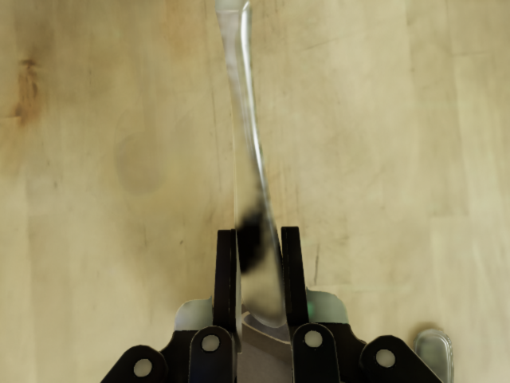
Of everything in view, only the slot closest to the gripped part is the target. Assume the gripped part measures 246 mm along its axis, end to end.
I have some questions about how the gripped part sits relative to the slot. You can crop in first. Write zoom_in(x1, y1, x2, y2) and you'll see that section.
zoom_in(110, 103, 390, 383)
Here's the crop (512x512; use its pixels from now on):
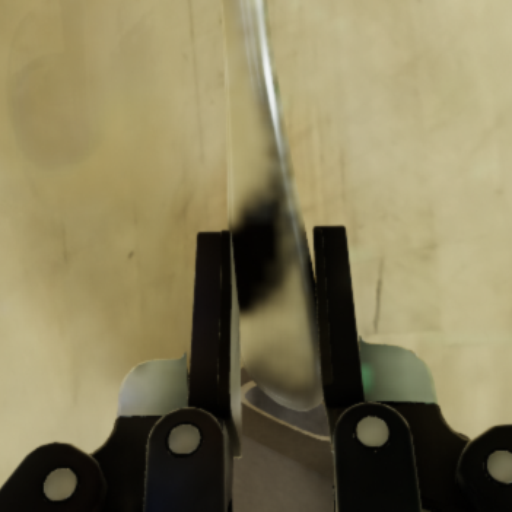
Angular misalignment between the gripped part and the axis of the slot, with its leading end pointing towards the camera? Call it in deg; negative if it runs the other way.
-14
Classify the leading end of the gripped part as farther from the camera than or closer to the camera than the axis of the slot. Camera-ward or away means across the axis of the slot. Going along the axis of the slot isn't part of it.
Closer
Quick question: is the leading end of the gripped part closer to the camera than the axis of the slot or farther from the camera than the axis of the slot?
Closer
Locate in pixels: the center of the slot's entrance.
(295, 408)
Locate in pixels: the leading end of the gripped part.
(284, 398)
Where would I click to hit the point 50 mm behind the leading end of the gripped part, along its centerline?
(263, 210)
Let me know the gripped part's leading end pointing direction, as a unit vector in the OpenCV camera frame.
[0.09, 0.85, 0.52]
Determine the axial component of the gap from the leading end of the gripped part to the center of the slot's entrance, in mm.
4.3 mm
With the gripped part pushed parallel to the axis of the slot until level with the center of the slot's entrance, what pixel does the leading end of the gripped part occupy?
(285, 415)
